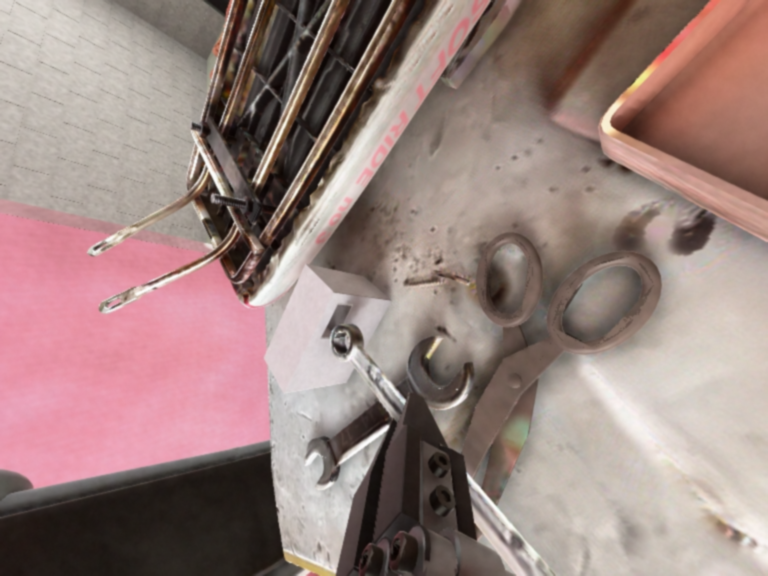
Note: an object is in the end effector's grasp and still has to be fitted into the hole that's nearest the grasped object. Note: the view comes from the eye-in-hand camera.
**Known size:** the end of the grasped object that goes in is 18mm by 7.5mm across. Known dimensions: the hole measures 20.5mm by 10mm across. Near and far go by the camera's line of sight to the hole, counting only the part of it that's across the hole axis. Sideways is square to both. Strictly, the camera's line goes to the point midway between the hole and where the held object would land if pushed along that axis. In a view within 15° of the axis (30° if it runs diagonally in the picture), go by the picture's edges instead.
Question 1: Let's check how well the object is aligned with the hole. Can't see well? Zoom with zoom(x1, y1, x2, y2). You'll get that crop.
zoom(280, 300, 430, 450)
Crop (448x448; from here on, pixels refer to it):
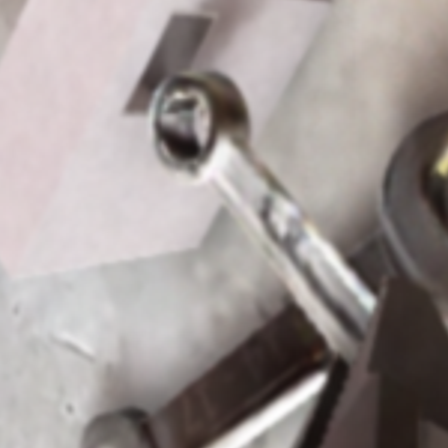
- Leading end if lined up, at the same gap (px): [182, 78]

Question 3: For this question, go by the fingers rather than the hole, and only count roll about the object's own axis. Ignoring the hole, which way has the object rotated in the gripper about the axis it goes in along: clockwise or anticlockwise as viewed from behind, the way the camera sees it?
anticlockwise

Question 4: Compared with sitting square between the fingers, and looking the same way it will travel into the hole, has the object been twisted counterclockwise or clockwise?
counterclockwise

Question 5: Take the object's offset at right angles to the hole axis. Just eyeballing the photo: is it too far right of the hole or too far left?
It's too far left.

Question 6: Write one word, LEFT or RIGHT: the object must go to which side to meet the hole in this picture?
RIGHT
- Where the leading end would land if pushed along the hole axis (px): [158, 77]
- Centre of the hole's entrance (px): [169, 64]

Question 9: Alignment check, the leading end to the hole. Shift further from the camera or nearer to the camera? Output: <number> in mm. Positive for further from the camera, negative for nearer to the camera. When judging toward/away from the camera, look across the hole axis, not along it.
-0.7

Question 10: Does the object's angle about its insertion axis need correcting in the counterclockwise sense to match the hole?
No.
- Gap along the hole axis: 4.2 mm
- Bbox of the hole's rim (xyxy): [123, 13, 215, 112]

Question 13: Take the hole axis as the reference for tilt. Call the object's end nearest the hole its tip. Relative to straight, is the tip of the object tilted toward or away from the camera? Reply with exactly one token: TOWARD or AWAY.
TOWARD
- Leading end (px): [171, 91]
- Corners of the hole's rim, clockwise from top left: [172, 13], [215, 17], [167, 111], [123, 112]
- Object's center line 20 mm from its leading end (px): [236, 170]
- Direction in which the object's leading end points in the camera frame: [-0.61, -0.54, 0.58]
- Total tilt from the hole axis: 2.5 deg
